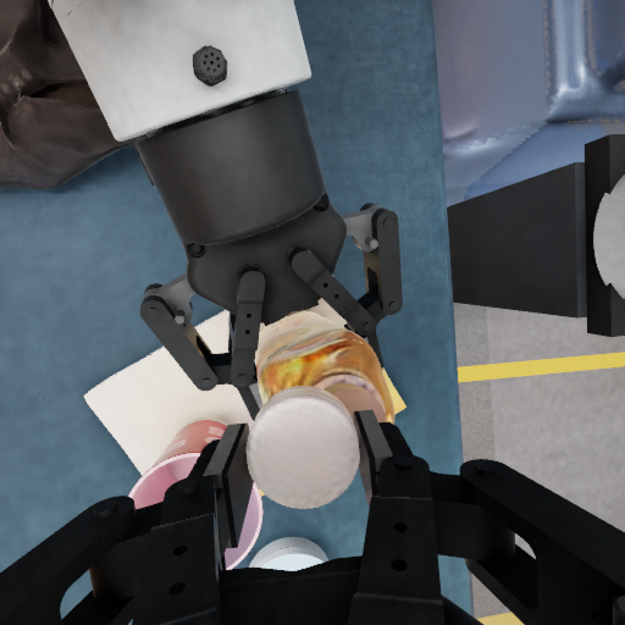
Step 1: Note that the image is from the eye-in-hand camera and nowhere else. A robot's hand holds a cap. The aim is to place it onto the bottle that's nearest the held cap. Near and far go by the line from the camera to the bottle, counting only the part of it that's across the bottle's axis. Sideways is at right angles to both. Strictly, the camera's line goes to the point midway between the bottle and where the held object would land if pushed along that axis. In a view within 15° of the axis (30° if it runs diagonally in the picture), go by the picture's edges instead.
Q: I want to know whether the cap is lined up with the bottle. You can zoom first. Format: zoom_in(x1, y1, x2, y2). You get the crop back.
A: zoom_in(110, 270, 400, 560)
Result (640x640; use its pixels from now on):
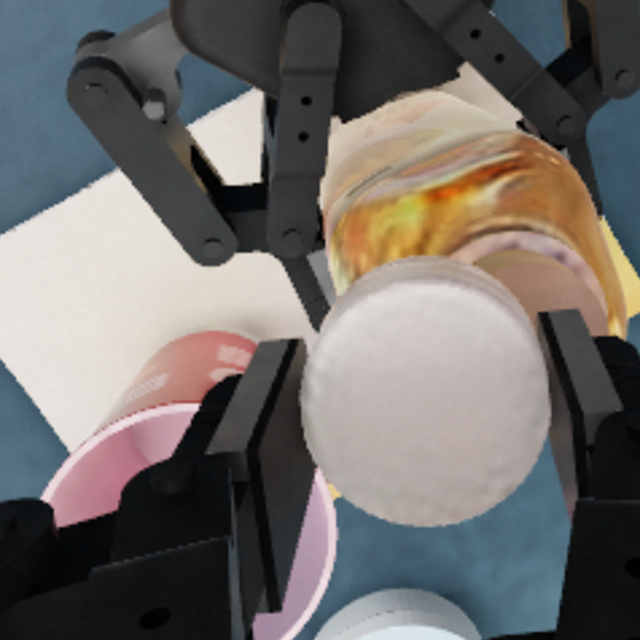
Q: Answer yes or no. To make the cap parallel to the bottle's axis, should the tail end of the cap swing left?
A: No
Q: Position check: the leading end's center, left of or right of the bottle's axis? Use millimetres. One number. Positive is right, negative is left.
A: -16.7
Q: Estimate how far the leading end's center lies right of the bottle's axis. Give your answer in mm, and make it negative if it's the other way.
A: -16.7
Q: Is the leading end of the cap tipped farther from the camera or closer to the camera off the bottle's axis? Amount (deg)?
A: Farther, 5°
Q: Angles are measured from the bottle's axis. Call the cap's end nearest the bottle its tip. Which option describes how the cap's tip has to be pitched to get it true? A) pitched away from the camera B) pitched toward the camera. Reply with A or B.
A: B
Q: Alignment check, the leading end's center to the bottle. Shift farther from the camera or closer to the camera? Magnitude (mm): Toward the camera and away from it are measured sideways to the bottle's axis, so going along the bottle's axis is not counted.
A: Farther, 8.6 mm
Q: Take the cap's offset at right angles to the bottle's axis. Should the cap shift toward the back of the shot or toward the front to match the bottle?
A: Toward the back
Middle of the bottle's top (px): [526, 351]
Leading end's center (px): [427, 367]
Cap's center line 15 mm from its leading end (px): [425, 402]
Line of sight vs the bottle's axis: 25°
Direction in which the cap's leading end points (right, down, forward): [-0.01, -0.06, 1.00]
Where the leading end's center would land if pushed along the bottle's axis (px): [423, 355]
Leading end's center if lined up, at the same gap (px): [534, 362]
